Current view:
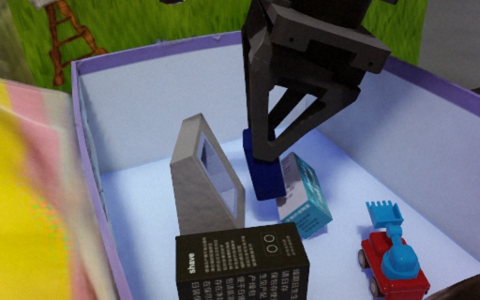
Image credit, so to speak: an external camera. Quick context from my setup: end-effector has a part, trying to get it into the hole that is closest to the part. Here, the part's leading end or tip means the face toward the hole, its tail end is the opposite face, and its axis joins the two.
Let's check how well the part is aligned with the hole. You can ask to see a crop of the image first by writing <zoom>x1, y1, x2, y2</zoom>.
<zoom>160, 90, 320, 250</zoom>
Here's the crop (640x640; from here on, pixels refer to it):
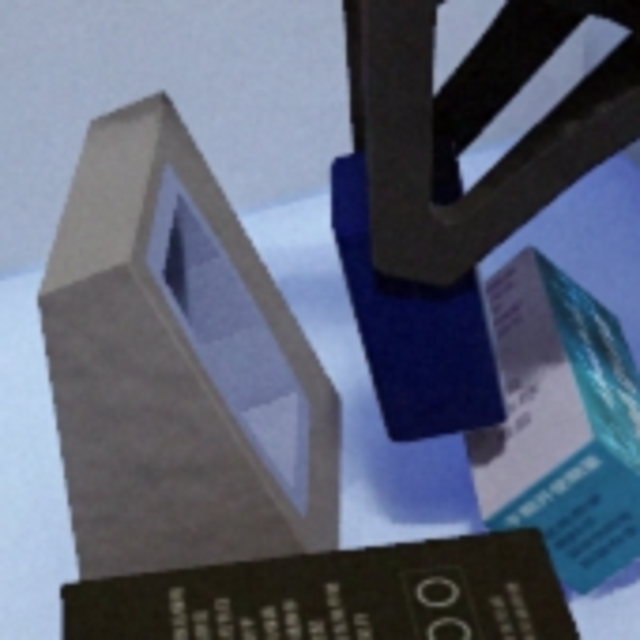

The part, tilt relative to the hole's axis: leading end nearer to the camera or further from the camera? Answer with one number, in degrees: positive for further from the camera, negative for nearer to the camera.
-7

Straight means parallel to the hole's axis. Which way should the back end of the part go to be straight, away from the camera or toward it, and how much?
Toward the camera, 7 degrees.

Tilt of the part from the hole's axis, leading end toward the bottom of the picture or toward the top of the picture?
Up

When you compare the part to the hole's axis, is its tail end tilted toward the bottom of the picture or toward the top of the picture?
Down

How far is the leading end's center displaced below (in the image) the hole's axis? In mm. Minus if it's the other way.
1.6

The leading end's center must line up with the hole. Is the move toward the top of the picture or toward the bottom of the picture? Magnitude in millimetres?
1.6 mm up
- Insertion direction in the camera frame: [-0.91, 0.35, 0.23]

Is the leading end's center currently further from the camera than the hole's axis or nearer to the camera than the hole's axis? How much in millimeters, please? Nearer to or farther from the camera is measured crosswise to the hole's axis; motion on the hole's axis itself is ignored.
Hard to tell from this view: probably between 1.0 mm nearer and 9.0 mm further. A closer look or another angle would help.

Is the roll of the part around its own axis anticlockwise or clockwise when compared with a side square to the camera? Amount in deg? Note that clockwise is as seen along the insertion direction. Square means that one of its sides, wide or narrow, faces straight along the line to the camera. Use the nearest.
35° anticlockwise
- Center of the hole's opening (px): [236, 340]

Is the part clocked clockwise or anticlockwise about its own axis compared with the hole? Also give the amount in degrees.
2° anticlockwise

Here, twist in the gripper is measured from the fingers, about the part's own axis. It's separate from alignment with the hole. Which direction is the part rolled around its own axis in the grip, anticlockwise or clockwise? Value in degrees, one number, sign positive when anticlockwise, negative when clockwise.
-1
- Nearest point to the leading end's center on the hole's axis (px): [354, 296]
